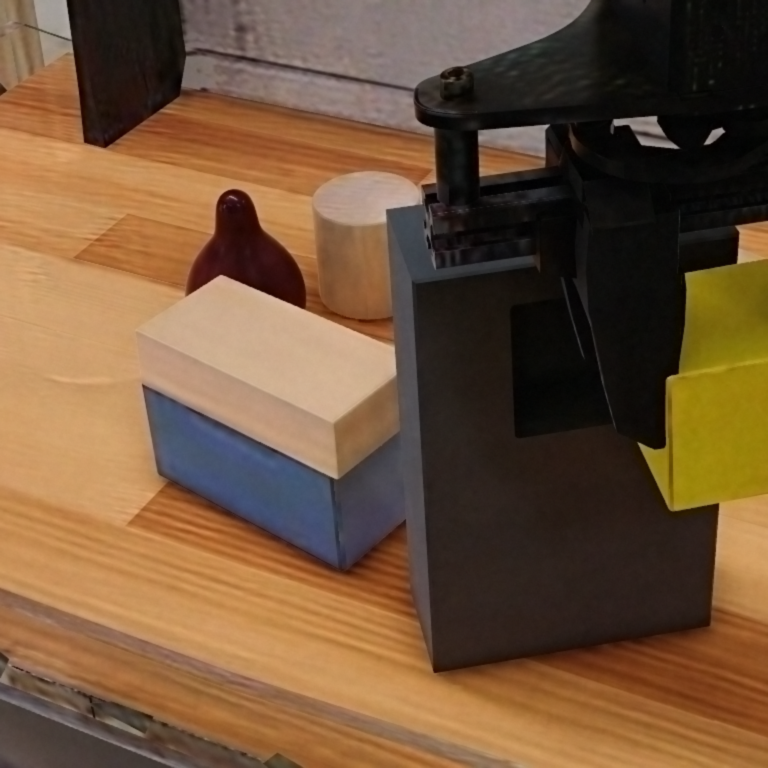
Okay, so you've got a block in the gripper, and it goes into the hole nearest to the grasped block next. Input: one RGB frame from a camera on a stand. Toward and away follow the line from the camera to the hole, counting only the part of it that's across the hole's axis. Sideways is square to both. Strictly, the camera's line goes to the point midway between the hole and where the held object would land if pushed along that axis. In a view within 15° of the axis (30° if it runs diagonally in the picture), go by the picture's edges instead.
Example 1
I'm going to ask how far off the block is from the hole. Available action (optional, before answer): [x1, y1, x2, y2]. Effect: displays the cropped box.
[360, 160, 760, 560]
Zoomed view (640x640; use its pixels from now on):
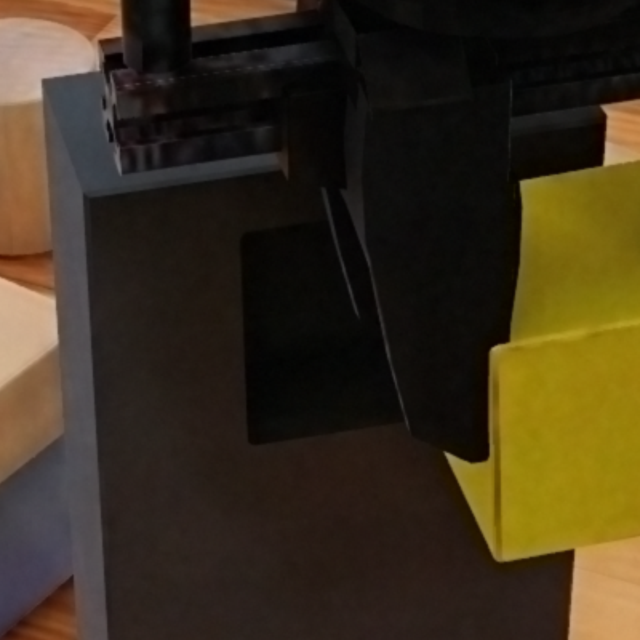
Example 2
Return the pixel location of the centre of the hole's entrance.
x=362, y=324
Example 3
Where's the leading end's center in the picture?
x=533, y=284
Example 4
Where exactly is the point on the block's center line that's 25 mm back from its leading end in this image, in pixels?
x=606, y=414
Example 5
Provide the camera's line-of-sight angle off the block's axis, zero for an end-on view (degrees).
40°
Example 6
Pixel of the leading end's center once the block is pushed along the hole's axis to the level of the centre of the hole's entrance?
x=521, y=264
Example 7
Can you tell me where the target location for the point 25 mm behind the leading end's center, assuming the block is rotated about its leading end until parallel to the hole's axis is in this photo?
x=608, y=412
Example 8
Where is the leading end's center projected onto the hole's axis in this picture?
x=372, y=345
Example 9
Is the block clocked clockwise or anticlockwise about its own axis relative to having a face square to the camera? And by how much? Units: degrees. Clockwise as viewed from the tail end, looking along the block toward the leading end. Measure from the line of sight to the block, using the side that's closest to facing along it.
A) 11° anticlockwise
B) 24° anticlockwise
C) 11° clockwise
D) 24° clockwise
D
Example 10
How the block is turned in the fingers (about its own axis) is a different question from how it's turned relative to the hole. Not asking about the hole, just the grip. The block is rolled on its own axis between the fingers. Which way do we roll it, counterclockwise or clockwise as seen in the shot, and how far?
Clockwise, 2°
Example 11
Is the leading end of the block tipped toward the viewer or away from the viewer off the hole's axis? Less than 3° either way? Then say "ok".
ok
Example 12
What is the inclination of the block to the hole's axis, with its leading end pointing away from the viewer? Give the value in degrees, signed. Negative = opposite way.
0
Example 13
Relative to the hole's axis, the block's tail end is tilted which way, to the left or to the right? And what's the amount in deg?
left, 1°
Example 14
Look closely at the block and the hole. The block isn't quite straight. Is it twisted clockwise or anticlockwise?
anticlockwise
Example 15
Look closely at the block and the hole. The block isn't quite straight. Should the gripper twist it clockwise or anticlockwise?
clockwise
